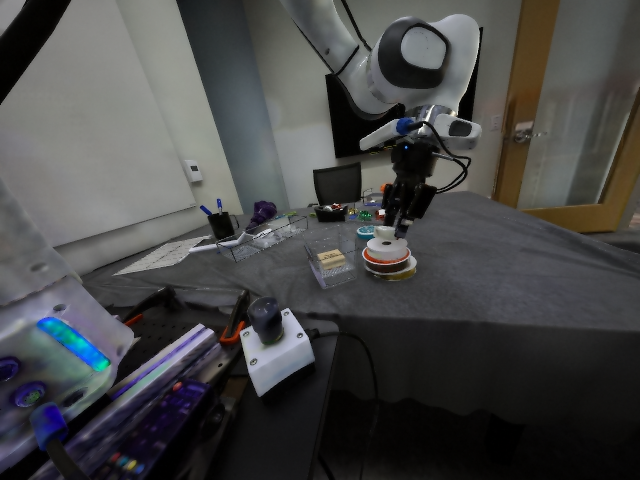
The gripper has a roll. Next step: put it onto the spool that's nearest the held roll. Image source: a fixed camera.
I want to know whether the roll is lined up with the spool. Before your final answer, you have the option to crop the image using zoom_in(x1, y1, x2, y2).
zoom_in(340, 190, 440, 290)
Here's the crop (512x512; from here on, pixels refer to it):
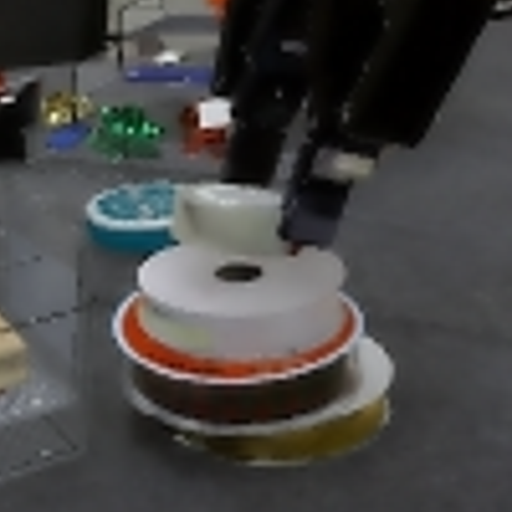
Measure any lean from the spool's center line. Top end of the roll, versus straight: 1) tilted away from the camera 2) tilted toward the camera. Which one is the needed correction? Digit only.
2
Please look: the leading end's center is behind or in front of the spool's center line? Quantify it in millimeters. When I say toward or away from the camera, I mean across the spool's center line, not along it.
Unclear from this view: somewhere between 9.0 mm in front and 13.0 mm behind. A closer look or another angle would help.
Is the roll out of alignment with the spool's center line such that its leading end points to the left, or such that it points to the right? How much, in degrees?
Left, 9°
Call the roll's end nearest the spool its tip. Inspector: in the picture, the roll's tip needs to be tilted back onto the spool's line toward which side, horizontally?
Right
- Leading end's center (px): [237, 240]
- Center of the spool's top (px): [238, 271]
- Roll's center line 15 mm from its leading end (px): [241, 205]
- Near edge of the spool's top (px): [240, 315]
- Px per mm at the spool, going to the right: 2.5
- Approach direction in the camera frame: [0.16, 0.92, 0.36]
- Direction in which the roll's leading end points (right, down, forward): [-0.04, 0.96, 0.28]
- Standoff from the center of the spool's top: 14.0 mm
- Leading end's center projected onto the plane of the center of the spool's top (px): [238, 271]
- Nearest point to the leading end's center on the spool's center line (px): [237, 240]
